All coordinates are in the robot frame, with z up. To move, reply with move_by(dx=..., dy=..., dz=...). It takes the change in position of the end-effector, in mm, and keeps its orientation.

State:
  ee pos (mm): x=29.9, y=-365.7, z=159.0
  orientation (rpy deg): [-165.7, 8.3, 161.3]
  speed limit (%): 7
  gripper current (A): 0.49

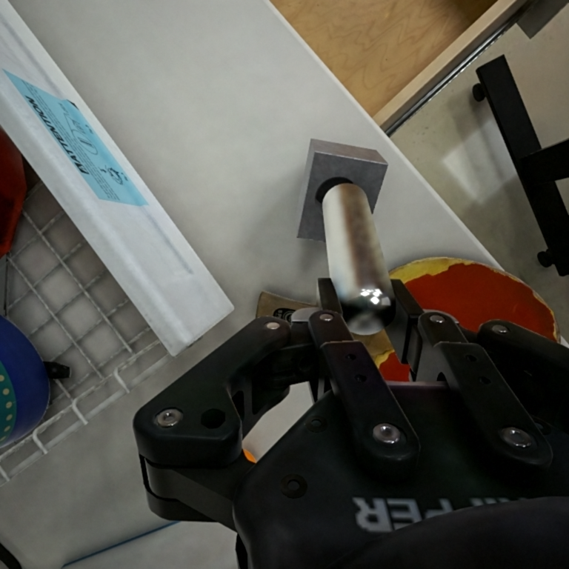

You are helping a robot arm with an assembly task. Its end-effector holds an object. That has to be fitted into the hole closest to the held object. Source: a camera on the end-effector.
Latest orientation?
[-165.7, 8.3, 161.3]
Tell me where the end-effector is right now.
x=29.9, y=-365.7, z=159.0
